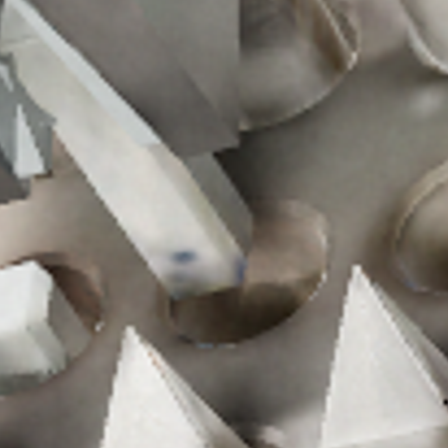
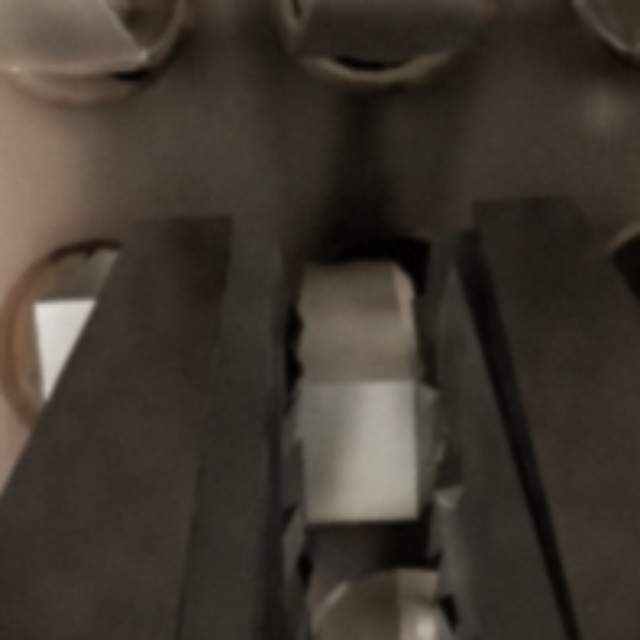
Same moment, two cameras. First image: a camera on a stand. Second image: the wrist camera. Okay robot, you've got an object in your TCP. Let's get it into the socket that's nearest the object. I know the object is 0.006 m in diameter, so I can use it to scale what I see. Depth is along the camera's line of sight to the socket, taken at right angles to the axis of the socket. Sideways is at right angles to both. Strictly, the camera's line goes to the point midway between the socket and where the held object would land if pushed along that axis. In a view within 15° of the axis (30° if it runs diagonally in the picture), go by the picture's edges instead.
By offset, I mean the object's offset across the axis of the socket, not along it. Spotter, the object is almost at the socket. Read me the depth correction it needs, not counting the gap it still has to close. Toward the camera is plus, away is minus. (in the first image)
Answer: +2.5 mm
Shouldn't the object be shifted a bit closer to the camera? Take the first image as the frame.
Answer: Yes
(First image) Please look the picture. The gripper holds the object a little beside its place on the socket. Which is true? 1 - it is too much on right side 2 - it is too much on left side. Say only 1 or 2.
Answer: 2
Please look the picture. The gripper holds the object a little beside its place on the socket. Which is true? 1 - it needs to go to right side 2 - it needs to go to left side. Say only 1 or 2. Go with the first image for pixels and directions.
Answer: 1
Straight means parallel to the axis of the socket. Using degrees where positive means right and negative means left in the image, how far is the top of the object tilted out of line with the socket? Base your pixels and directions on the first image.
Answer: -2°
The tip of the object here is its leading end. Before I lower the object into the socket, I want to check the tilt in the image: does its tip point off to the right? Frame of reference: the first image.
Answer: Yes
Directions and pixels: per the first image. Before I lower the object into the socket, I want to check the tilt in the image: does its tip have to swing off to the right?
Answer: No
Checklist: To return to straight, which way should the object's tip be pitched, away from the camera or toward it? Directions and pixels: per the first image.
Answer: The tip should be pitched 2° toward the camera.
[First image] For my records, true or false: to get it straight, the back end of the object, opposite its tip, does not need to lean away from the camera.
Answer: False
